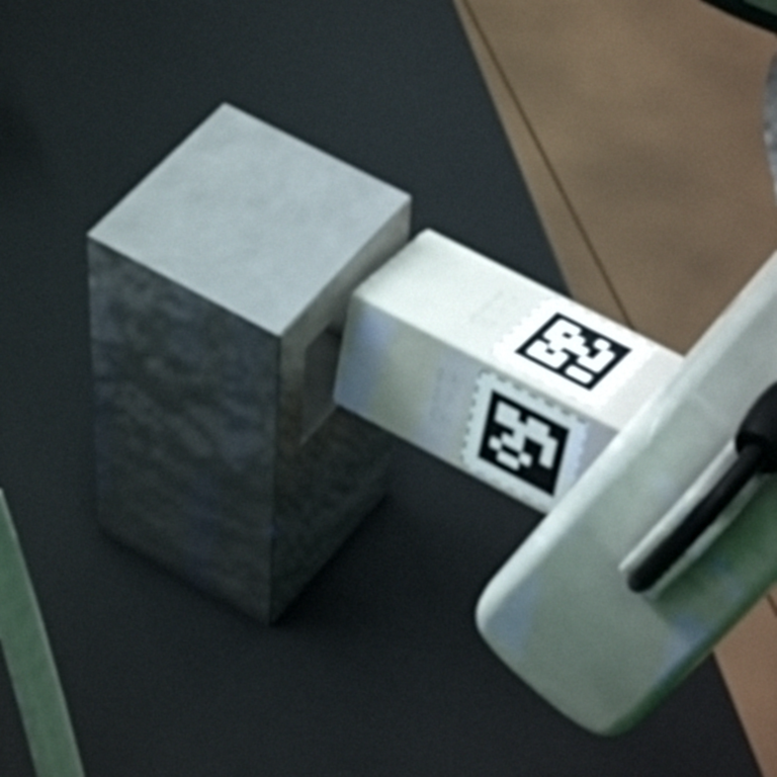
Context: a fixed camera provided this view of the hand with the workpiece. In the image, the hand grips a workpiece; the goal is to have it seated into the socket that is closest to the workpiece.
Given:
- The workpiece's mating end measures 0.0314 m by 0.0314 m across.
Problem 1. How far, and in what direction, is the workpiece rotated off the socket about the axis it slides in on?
10.6 degrees clockwise

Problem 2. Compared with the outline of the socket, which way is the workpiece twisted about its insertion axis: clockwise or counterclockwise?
It's twisted clockwise.

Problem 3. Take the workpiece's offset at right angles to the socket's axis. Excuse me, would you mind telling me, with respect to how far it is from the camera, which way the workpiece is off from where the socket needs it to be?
Too far from the camera

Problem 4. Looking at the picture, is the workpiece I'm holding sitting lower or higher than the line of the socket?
higher

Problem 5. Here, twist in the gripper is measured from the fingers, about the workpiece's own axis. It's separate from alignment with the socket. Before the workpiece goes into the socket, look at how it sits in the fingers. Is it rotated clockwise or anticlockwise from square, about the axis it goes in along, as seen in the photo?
It's rotated clockwise from square.

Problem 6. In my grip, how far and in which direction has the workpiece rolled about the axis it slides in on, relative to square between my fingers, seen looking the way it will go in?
9.9° clockwise
